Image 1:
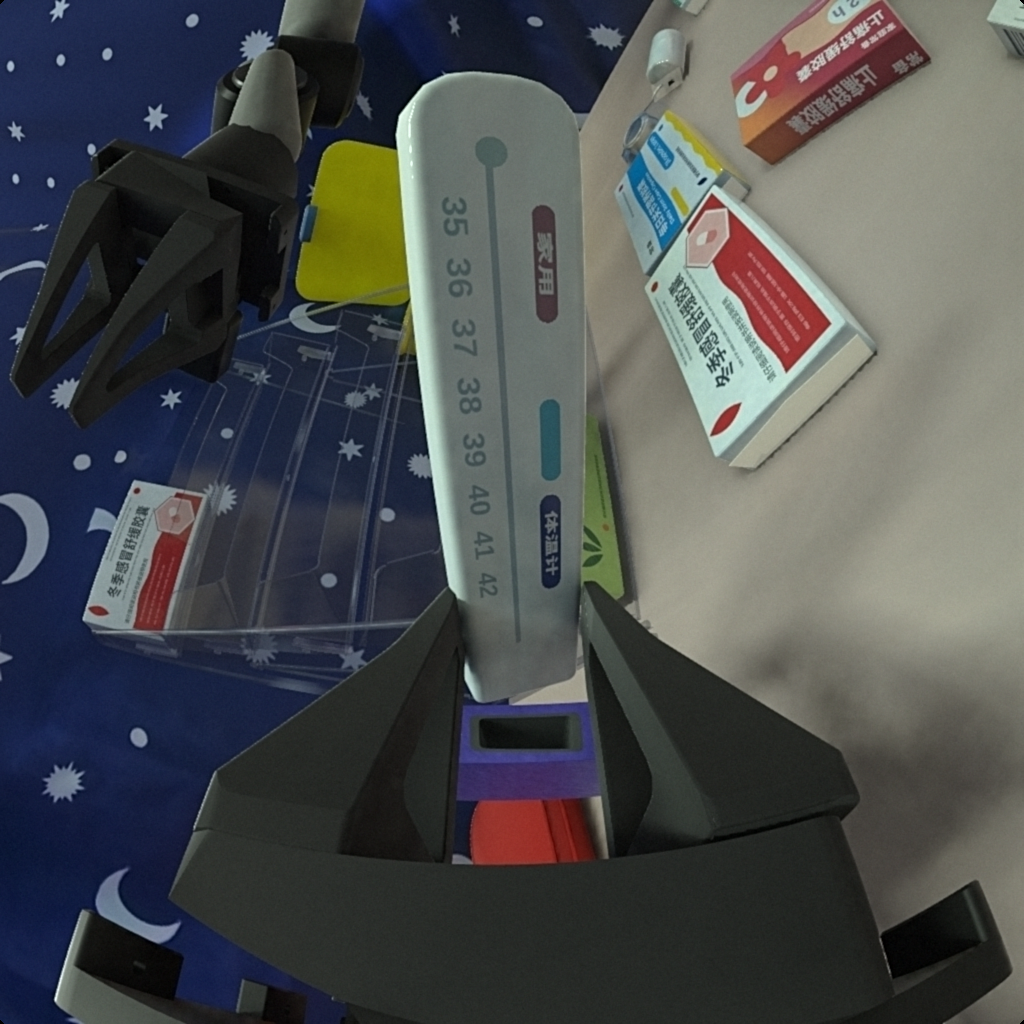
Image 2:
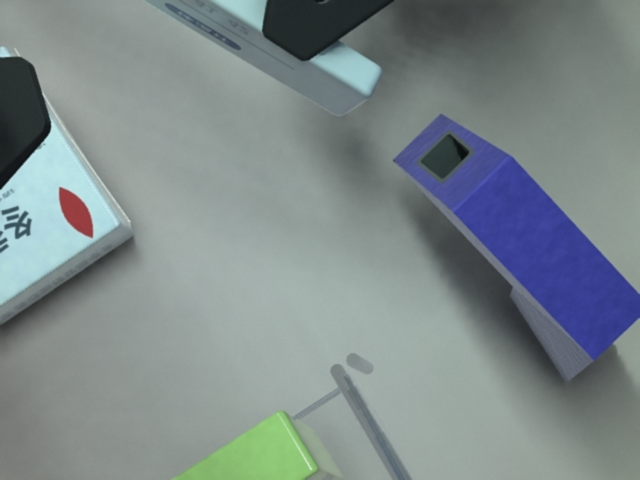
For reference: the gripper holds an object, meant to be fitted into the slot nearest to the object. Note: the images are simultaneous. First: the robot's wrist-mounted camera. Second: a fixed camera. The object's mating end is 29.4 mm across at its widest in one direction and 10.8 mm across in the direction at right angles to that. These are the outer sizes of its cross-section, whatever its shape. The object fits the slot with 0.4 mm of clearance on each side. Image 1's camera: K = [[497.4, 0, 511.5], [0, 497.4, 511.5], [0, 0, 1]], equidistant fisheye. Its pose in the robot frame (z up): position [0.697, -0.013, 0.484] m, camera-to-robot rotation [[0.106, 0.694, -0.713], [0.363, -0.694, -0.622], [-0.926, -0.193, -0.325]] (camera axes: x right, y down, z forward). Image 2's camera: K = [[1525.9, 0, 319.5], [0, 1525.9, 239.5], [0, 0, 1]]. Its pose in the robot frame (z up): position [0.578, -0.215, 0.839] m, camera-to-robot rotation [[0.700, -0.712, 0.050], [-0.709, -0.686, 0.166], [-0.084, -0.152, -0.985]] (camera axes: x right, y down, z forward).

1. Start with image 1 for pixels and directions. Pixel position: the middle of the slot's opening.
[525, 733]
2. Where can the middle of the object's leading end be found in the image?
[522, 683]
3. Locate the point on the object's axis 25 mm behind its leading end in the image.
[518, 616]
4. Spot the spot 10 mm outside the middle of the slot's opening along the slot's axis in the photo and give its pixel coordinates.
[524, 722]
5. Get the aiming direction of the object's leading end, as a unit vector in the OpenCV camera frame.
[0.05, 0.87, 0.50]
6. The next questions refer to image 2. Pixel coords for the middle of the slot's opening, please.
[445, 155]
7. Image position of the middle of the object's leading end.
[364, 94]
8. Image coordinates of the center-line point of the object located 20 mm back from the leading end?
[303, 57]
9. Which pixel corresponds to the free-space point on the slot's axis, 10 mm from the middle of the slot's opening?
[422, 130]
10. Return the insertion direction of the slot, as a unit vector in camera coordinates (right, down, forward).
[0.68, 0.69, 0.25]
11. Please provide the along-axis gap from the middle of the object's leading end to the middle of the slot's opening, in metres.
0.0287
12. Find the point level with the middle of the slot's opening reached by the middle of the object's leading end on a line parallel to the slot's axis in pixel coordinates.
[433, 167]
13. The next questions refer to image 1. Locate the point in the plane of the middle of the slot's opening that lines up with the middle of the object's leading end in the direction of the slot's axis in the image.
[525, 720]
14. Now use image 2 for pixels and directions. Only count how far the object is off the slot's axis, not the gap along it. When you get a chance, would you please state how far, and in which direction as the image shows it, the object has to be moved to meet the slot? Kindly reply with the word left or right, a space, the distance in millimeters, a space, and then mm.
right 4.8 mm
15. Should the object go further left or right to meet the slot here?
right
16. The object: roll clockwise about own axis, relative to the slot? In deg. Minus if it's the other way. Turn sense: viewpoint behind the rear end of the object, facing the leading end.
-21
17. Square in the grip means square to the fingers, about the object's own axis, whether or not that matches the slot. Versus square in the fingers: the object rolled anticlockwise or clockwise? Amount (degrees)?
20° anticlockwise
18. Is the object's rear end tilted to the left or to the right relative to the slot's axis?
Left
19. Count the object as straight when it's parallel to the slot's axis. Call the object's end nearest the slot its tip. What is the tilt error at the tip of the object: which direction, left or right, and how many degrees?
Right, 15°
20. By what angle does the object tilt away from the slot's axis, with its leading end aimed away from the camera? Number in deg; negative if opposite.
1
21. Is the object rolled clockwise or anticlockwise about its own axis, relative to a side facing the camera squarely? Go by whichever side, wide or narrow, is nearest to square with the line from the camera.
Anticlockwise
